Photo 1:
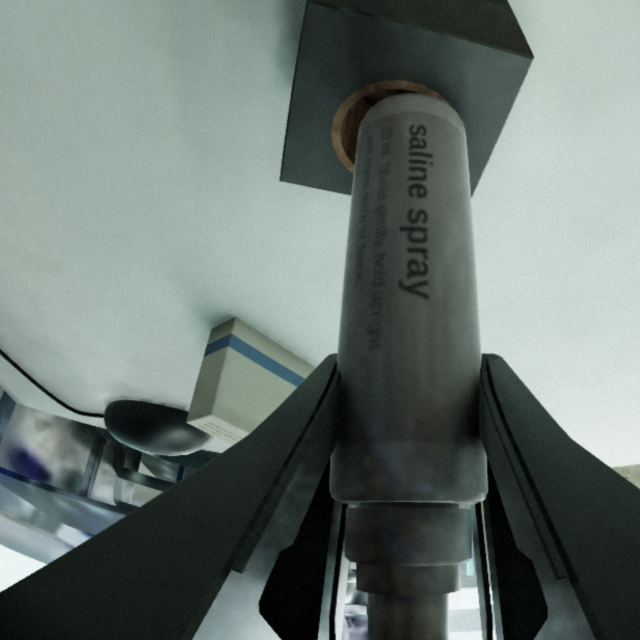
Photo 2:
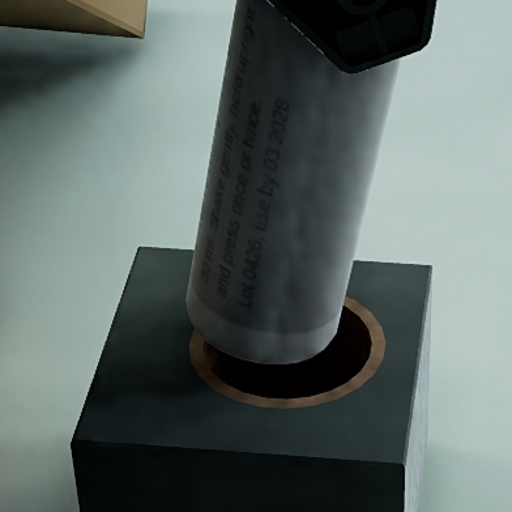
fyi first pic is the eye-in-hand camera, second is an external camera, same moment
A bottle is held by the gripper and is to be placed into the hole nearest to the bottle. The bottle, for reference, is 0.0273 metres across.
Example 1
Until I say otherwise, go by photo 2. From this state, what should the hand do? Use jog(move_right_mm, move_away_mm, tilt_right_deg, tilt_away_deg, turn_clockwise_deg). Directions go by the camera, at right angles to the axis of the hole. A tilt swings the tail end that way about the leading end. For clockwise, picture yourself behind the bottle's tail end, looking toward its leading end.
jog(4.6, -3.9, -11, -1, 0)
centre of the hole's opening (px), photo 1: (396, 137)
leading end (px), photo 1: (412, 129)
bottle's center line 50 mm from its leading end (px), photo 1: (409, 306)
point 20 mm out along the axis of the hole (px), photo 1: (393, 185)
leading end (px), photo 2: (260, 321)
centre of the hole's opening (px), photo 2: (287, 344)
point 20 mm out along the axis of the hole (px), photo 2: (284, 252)
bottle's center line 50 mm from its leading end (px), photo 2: (309, 77)
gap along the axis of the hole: 2.2 mm
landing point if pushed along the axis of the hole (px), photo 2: (261, 331)
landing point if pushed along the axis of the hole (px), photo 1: (412, 124)

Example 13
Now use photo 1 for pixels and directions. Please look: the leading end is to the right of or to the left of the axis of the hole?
right

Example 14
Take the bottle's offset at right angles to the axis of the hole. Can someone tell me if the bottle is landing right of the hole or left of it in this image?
It's landing right of it.

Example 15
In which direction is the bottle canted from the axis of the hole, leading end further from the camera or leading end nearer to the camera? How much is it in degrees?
nearer, 11°
